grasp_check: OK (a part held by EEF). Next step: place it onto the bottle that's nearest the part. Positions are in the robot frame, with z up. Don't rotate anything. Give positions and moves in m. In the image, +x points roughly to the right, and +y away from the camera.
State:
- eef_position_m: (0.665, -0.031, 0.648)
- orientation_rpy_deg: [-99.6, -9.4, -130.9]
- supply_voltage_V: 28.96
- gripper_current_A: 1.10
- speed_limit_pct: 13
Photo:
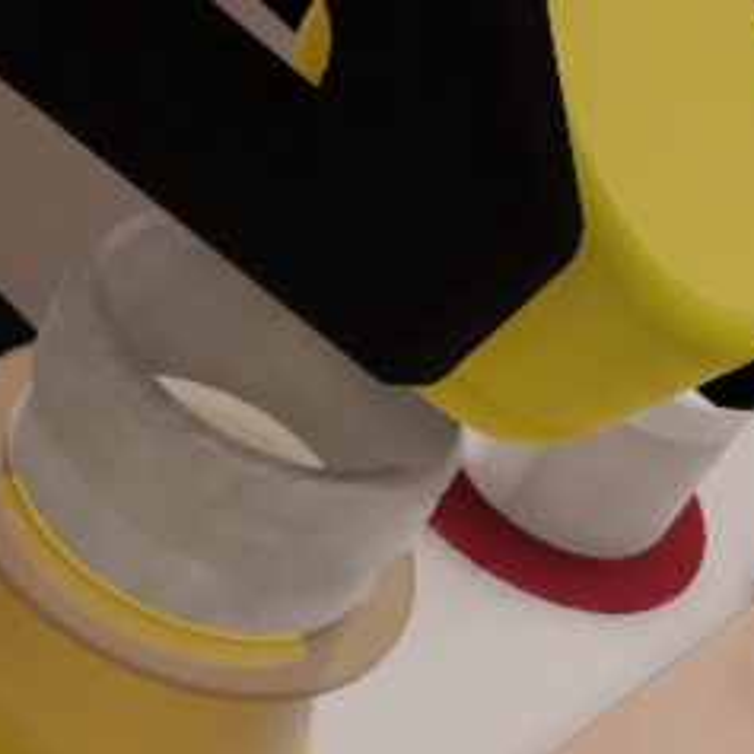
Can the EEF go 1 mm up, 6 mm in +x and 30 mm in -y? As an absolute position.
(0.671, -0.061, 0.649)

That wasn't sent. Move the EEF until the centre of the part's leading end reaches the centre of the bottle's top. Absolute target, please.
(0.659, -0.037, 0.636)
